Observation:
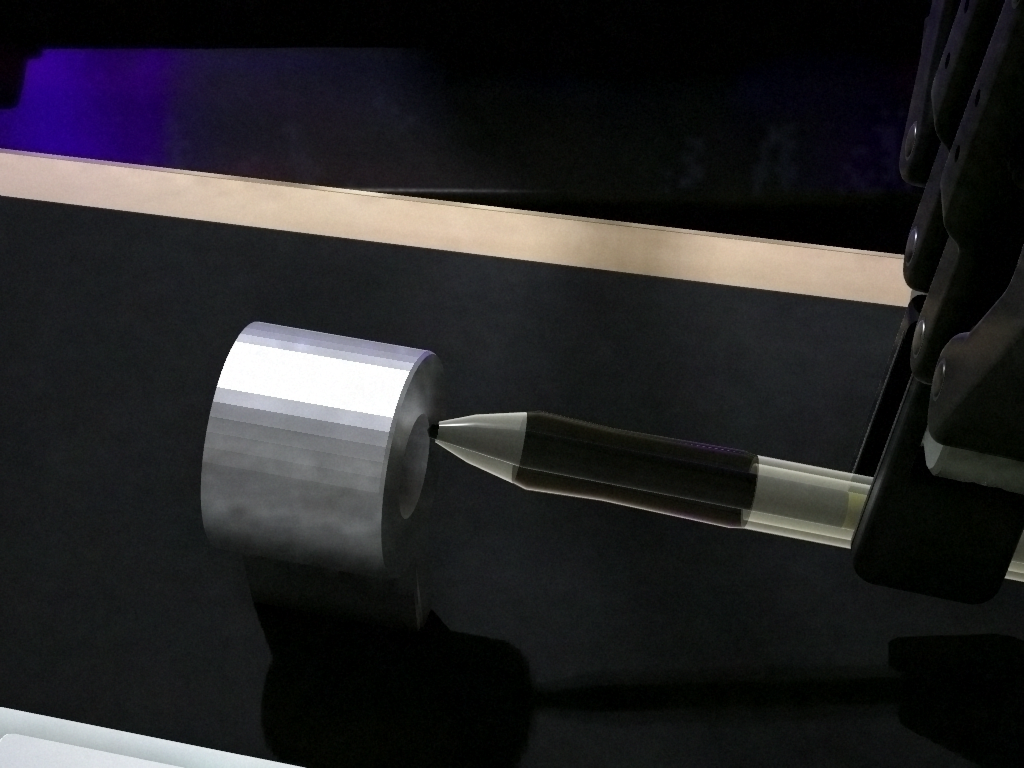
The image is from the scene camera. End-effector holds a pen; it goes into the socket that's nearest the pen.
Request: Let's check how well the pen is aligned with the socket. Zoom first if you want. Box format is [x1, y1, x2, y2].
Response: [370, 260, 680, 570]
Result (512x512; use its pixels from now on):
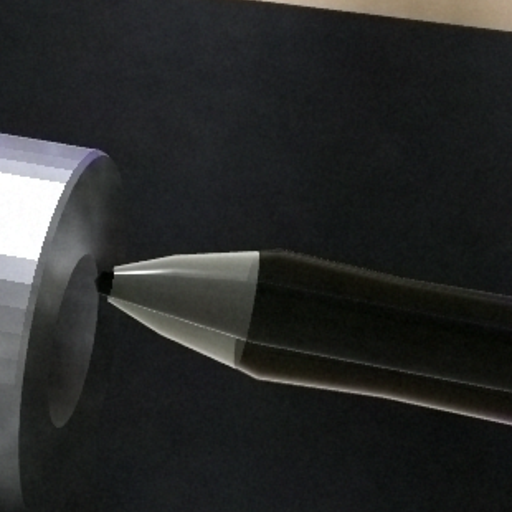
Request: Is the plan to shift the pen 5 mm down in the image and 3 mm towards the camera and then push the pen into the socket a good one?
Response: Not yet. Tilt the pen's tail end 17° towards the camera, pivoting on its leading end. Then make that move, and slide it straight in.
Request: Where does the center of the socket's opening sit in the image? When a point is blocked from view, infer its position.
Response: (73, 340)
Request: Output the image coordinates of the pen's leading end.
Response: (93, 281)
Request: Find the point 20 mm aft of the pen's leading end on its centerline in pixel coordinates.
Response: (319, 324)
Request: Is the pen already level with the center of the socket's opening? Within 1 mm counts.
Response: Yes
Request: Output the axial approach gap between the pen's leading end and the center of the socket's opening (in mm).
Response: 0
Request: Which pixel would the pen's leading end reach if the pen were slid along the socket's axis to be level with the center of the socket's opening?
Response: (90, 281)
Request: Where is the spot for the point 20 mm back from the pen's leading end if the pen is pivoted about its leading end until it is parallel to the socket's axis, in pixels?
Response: (317, 320)
